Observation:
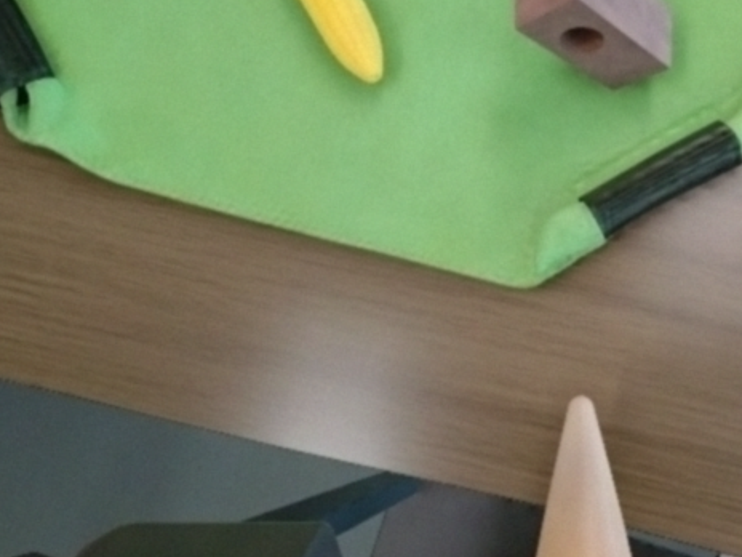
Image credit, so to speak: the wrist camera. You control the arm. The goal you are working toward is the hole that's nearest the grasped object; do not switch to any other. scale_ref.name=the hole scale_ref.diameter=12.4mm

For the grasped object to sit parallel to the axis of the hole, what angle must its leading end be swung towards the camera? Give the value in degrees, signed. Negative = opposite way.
13
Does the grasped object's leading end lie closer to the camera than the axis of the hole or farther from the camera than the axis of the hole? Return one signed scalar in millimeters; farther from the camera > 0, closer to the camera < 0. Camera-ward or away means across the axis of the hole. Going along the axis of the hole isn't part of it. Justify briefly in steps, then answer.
Leading end at x=580, y=396, hole at x=581, y=40
Gap along the axis ≈ 95.1 mm
Pushed straight in, it lands at x=584, y=39
Its miss has a component of 1.3 px closer to the camera
Scale that way ≈ 2.13 px/mm
Offset = 1.3 / 2.13 = 0.6 mm
=> -0.6
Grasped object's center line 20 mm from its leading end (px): x=581, y=475
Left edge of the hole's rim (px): x=558, y=41
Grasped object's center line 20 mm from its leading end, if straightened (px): x=580, y=476
